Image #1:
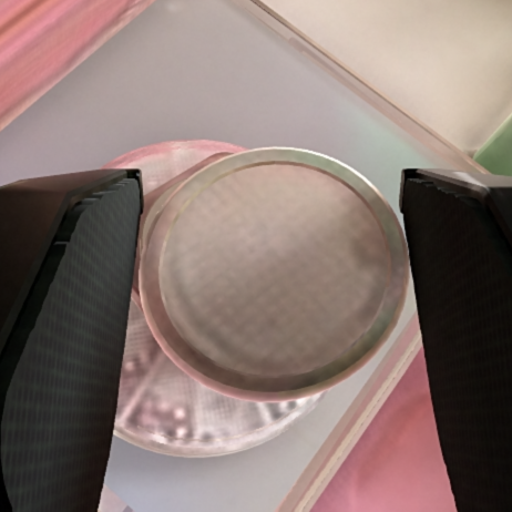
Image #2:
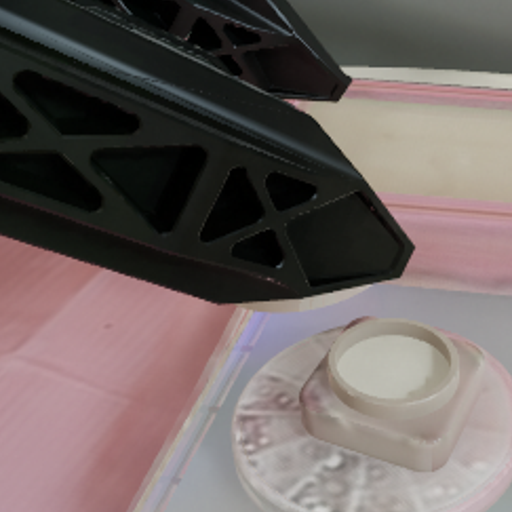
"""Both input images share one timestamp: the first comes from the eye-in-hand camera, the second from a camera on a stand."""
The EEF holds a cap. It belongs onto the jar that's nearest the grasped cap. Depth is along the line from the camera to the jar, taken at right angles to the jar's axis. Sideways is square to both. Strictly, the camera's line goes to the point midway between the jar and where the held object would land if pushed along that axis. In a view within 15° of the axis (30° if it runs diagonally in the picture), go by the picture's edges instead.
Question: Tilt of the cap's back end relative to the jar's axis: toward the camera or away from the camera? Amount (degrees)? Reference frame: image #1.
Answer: toward, 9 degrees

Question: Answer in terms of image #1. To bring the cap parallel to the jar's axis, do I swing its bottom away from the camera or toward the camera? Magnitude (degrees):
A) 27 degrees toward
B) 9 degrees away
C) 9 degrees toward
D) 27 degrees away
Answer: C

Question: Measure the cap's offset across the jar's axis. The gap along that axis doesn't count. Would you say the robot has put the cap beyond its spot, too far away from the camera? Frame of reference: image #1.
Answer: No

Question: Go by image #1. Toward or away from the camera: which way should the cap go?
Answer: Away from the camera

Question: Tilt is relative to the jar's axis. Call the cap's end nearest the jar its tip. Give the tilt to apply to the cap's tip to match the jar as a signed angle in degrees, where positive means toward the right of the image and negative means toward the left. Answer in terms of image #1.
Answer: -7°

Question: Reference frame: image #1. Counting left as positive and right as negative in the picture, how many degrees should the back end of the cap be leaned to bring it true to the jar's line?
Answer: -7°
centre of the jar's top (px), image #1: (220, 237)
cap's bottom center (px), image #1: (275, 277)
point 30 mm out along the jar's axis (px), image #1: (254, 152)
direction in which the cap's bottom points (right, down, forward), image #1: [-0.07, 0.34, 0.94]
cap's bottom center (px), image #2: (306, 263)
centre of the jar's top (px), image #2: (394, 358)
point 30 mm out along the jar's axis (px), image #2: (392, 230)
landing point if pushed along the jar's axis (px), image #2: (316, 396)
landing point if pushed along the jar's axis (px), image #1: (234, 341)

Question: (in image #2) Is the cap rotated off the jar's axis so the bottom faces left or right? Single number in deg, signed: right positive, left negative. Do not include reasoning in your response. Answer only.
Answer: 9

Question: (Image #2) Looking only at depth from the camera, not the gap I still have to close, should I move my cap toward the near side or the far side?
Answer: Toward the far side.

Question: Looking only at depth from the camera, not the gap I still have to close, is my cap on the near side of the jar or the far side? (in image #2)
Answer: It's on the near side.
